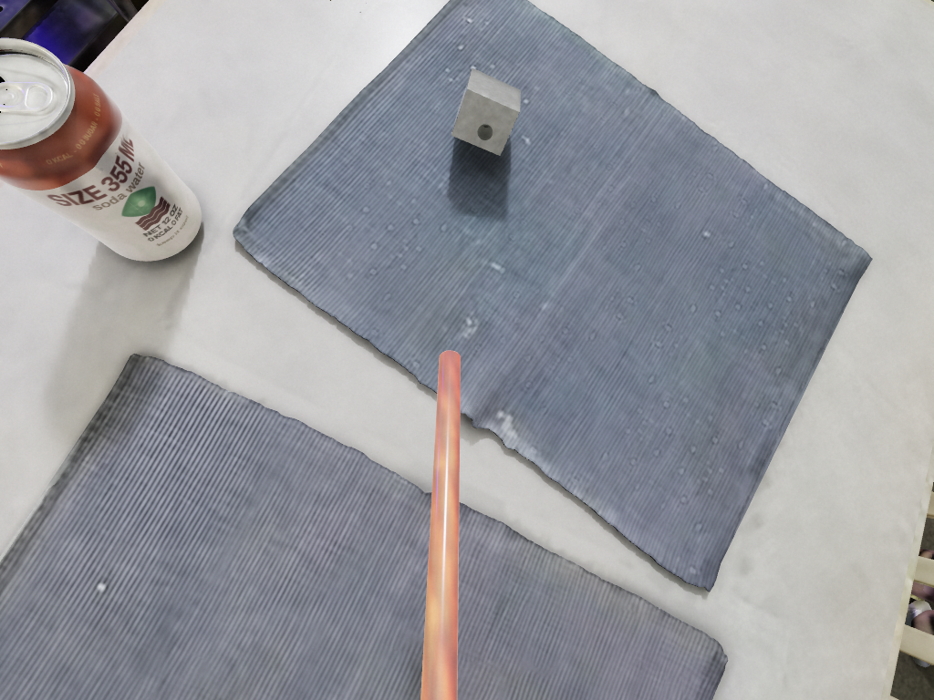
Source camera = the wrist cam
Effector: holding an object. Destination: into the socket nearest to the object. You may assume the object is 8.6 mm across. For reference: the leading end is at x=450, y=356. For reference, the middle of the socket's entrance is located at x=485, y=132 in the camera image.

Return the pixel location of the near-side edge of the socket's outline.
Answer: x=486, y=124
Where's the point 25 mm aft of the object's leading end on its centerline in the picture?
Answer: x=448, y=409
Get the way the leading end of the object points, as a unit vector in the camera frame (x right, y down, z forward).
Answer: [0.00, -0.75, 0.67]
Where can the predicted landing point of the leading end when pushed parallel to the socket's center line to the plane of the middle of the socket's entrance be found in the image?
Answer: x=485, y=128
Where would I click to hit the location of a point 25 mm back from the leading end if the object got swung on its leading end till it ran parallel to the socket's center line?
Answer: x=441, y=410
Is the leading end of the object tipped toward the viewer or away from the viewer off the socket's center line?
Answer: away
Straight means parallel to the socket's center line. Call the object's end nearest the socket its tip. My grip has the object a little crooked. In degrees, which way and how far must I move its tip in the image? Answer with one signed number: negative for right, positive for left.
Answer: -5°
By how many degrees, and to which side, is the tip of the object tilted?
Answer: 5° to the left
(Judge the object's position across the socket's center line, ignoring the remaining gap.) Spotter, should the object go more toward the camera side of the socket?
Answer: No
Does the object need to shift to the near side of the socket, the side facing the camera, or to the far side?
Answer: far
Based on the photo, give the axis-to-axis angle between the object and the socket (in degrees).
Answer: 6
